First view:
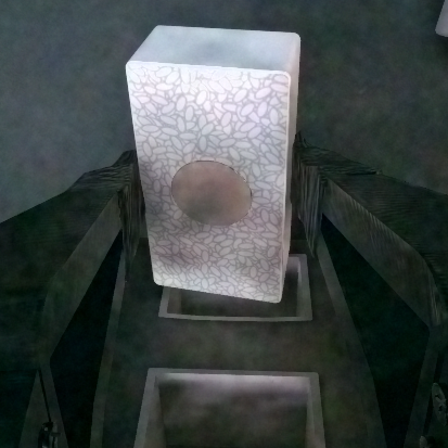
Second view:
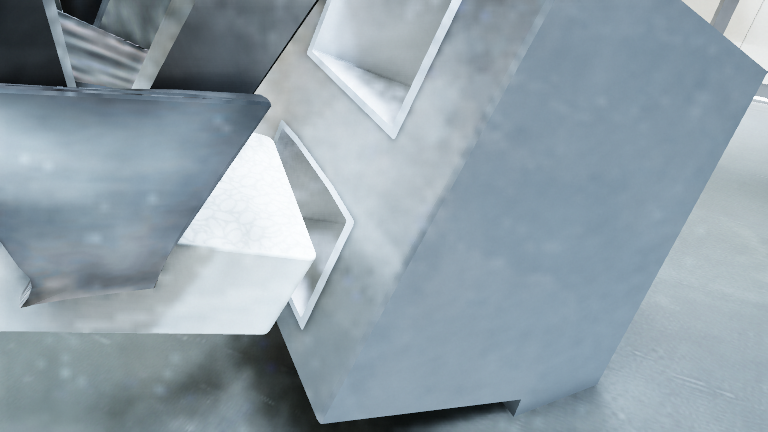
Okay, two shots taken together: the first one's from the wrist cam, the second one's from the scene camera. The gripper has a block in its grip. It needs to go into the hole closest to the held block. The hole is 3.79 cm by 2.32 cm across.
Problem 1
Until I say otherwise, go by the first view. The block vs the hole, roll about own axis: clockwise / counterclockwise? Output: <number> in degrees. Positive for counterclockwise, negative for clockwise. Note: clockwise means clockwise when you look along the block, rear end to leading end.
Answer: -9

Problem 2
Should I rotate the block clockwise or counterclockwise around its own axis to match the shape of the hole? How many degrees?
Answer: 9° counterclockwise

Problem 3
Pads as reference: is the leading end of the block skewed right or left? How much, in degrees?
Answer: 1° right

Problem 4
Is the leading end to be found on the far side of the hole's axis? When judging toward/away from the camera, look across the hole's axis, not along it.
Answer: yes

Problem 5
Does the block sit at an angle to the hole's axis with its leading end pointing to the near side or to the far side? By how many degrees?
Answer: 1° to the far side

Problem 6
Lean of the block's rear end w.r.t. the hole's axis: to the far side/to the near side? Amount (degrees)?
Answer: 1° to the near side

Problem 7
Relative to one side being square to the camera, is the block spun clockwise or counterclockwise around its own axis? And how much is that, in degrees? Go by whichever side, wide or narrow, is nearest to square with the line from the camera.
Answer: 14° clockwise

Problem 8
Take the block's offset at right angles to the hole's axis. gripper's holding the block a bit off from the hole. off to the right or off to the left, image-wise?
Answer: to the left

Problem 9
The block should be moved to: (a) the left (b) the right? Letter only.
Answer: b

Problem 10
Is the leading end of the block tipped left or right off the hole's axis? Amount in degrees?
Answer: 0°
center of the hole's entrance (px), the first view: (236, 284)
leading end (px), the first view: (224, 267)
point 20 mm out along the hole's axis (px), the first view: (234, 232)
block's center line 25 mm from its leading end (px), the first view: (221, 200)
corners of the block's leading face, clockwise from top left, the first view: (175, 234), (289, 249), (280, 304), (154, 285)
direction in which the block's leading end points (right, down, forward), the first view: [0.03, 0.85, 0.53]
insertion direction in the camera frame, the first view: [0.03, 0.86, 0.51]
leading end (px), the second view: (272, 229)
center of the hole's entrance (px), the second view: (291, 213)
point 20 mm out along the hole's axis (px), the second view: (194, 199)
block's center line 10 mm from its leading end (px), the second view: (224, 223)
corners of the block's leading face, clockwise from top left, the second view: (273, 137), (320, 259), (272, 335), (237, 208)
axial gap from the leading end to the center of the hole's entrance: 4 mm
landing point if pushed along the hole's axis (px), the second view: (292, 232)
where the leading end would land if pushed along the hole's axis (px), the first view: (224, 278)

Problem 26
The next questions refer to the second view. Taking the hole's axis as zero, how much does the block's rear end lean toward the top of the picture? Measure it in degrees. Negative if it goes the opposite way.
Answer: 1
